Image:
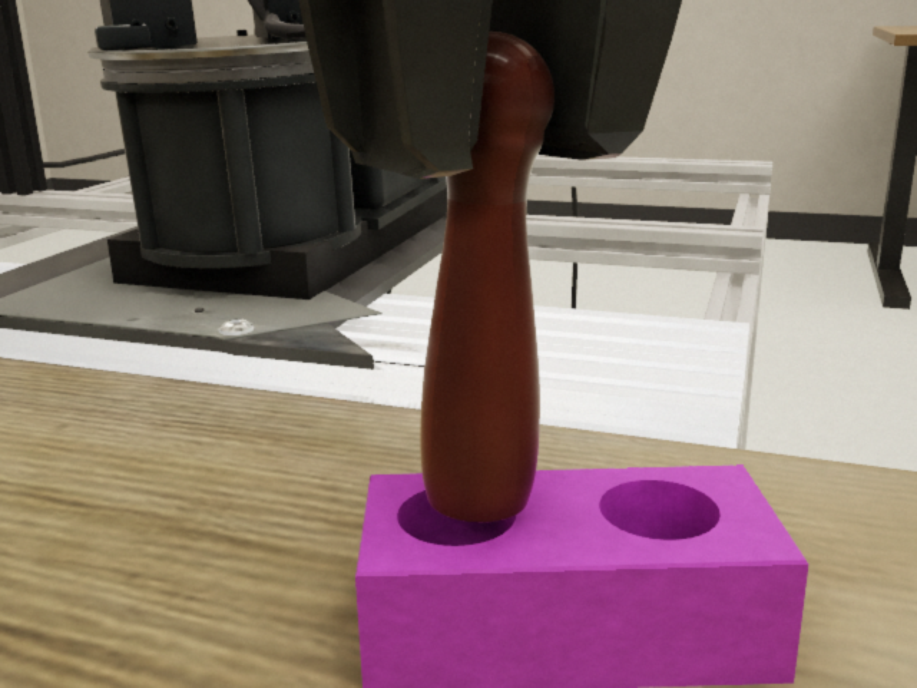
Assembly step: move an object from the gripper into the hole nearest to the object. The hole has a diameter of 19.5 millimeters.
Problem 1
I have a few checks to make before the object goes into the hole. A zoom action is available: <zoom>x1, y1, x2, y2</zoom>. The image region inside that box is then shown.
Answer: <zoom>270, 90, 830, 650</zoom>
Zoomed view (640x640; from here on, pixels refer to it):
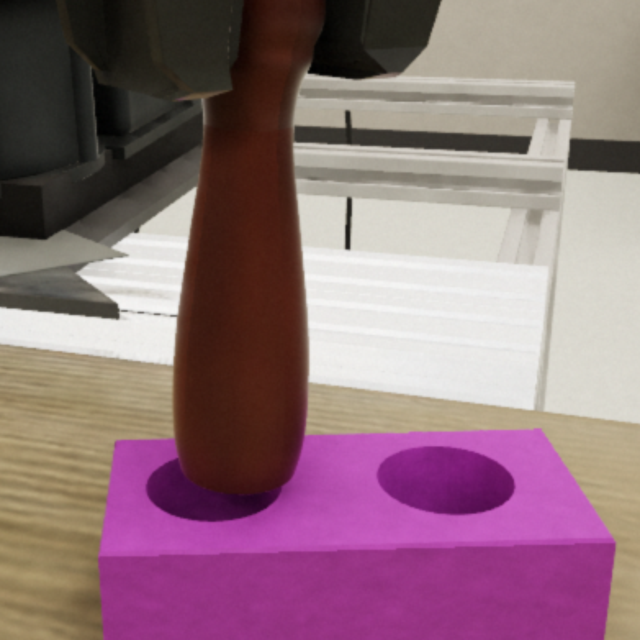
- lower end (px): x=237, y=469
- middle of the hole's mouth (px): x=214, y=484
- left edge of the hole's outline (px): x=146, y=485
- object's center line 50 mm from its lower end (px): x=248, y=115
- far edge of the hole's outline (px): x=214, y=451
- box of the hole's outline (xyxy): [146, 451, 282, 521]
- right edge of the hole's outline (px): x=282, y=483
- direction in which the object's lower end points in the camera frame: [-0.02, 0.95, 0.30]
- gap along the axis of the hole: 2.6 mm
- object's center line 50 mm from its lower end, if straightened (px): x=233, y=118
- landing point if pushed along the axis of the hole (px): x=238, y=485
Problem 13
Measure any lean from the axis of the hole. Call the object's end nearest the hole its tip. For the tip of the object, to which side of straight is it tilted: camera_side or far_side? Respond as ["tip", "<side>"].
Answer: ["tip", "camera_side"]
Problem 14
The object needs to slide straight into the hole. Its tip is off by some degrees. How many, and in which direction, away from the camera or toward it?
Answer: 2 degrees, toward the camera.
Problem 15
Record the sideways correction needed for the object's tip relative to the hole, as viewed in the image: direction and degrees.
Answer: Right, 2°
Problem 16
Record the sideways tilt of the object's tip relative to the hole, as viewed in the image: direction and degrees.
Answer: Left, 2°
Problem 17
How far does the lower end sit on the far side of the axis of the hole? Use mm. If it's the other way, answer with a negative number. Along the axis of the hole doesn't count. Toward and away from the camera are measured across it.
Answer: -0.3
